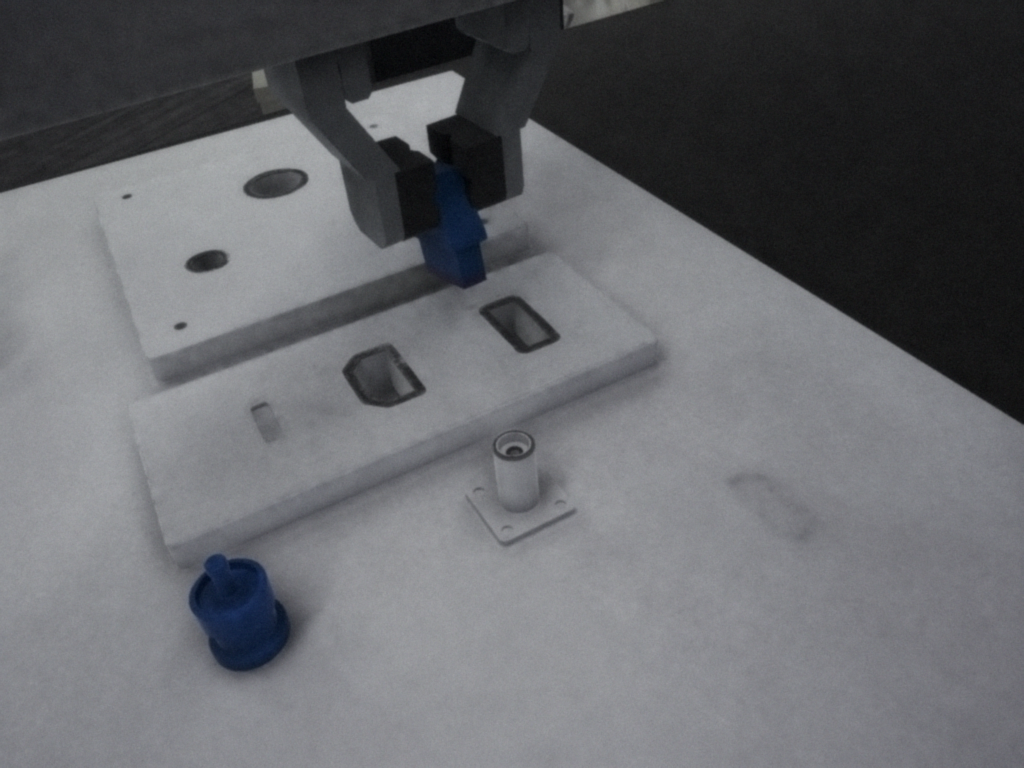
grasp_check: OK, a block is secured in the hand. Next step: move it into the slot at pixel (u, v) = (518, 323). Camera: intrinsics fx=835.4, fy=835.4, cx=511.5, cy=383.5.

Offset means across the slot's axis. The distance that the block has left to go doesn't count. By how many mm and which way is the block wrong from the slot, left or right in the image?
13.8 mm left
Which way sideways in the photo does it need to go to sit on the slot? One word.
right
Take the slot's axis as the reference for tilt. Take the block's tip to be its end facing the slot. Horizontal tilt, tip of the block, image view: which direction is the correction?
Left
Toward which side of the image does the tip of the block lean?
Right
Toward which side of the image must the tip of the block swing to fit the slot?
Left
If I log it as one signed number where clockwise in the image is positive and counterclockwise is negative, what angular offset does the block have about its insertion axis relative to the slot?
-7°
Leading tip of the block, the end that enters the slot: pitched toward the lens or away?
Toward the lens
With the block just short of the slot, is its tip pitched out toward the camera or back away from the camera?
Out toward the camera
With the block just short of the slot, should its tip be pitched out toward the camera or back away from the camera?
Back away from the camera
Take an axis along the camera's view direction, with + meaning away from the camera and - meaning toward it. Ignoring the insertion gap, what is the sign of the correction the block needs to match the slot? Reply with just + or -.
-
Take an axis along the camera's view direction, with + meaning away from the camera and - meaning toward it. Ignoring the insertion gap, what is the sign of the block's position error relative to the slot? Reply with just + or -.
+
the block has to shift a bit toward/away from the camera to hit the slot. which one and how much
toward, 5.9 mm
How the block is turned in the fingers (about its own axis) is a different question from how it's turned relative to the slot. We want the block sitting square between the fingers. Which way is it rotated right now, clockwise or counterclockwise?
Right now it's rotated counterclockwise, by 2°.
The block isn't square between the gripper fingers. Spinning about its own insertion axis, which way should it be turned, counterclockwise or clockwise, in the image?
clockwise
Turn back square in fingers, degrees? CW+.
+2°
